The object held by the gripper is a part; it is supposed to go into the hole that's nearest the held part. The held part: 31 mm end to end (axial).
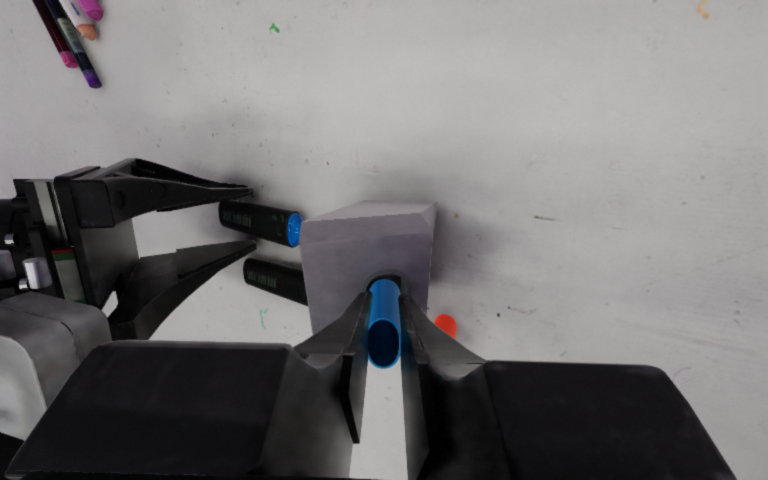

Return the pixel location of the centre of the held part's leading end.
(384, 302)
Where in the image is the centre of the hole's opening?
(386, 300)
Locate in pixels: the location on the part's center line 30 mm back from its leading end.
(383, 343)
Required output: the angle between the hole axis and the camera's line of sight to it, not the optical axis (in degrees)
41°
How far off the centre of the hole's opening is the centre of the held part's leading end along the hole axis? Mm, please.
3.5 mm
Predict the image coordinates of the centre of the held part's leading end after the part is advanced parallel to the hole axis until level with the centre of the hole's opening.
(383, 298)
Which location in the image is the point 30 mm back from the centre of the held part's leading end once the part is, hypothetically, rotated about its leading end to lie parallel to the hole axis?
(397, 349)
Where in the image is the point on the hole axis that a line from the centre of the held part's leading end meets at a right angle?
(387, 305)
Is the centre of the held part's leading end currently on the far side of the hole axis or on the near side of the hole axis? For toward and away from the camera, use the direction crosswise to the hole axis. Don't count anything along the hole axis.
near side
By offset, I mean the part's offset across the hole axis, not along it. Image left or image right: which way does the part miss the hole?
Image left
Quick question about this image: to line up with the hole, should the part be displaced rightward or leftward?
It should be displaced rightward.
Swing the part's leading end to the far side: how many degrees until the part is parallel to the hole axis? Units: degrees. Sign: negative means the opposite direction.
-9
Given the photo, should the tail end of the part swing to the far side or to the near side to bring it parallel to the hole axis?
far side
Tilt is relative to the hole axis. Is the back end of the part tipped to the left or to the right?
left
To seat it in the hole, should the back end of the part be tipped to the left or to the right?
right
